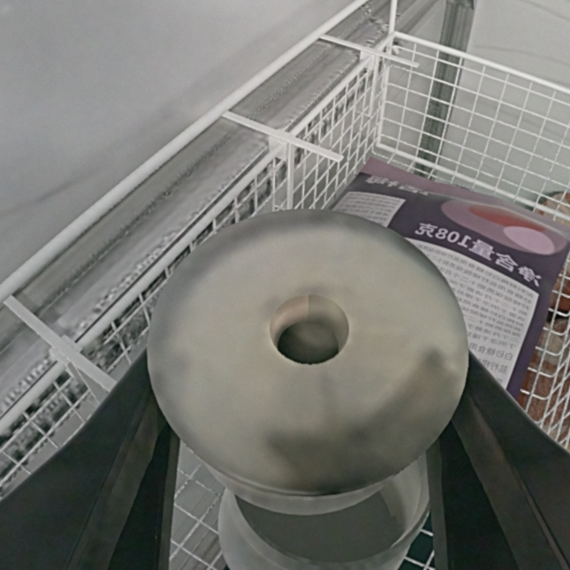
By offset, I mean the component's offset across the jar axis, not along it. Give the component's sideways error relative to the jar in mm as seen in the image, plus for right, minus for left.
-9.2 mm

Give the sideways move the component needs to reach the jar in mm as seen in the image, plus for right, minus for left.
+9.2 mm

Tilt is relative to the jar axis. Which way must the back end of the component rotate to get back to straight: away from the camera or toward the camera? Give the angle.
Away from the camera, 6°

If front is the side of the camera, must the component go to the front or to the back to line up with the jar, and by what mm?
To the front, 10.4 mm.
